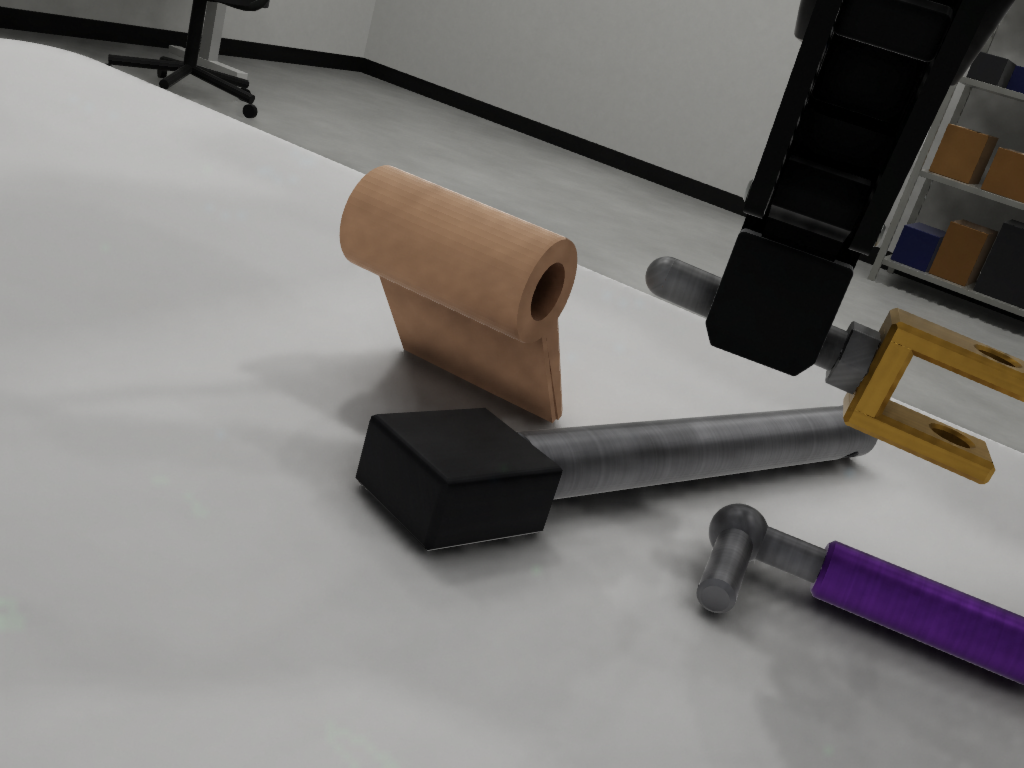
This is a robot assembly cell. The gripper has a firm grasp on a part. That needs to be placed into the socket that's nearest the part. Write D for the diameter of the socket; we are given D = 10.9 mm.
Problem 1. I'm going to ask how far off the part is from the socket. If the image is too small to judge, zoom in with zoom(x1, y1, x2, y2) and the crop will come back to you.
zoom(470, 70, 760, 360)
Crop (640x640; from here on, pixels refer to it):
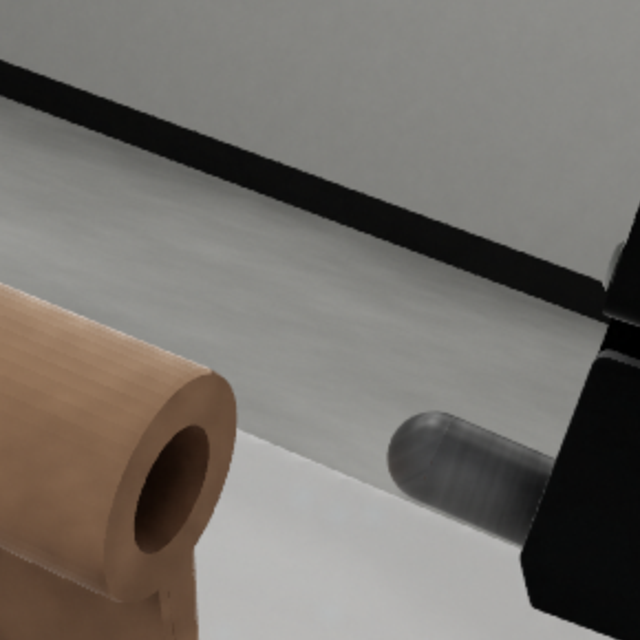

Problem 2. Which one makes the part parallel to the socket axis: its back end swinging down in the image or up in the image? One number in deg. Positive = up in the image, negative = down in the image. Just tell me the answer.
+1

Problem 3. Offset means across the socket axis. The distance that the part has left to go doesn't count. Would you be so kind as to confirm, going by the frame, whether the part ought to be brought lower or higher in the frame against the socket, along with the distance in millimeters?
Lower, 10.2 mm

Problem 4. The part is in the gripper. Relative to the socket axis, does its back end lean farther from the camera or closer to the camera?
farther

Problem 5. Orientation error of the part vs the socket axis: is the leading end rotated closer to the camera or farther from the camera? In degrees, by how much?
14 degrees closer

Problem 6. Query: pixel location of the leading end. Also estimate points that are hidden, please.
(391, 439)

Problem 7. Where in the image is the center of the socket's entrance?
(172, 489)

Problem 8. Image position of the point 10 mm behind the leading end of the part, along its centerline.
(512, 491)

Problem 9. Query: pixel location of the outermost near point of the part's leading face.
(388, 436)

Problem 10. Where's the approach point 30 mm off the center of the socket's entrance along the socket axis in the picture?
(513, 639)

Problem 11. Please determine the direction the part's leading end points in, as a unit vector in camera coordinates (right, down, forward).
[-0.90, -0.41, 0.17]

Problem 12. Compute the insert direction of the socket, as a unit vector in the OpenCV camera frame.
[-0.83, -0.40, 0.40]

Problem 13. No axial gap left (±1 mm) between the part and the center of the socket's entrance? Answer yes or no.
no

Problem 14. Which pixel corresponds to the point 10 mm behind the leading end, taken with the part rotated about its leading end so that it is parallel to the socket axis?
(509, 487)

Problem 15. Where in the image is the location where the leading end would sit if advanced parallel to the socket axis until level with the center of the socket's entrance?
(225, 371)
